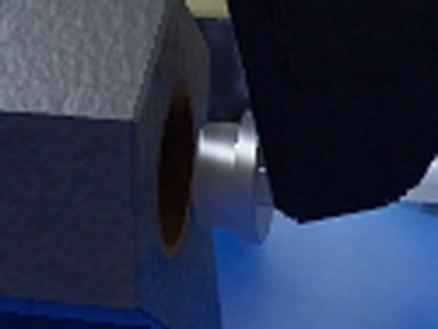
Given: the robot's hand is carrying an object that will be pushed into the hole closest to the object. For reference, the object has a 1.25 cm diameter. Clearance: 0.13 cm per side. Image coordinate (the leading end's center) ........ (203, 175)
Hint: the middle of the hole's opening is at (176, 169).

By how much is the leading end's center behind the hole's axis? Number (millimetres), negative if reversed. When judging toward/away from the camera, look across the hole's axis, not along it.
-1.6
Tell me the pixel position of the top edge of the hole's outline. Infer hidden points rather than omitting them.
(182, 89)
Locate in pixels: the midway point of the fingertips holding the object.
(435, 179)
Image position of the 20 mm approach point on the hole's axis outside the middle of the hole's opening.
(379, 187)
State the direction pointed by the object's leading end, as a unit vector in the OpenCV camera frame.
[-0.98, -0.09, 0.18]
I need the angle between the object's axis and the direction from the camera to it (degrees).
78 deg
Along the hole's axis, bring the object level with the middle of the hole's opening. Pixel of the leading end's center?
(172, 173)
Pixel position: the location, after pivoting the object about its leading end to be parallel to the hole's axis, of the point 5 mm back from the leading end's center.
(253, 180)
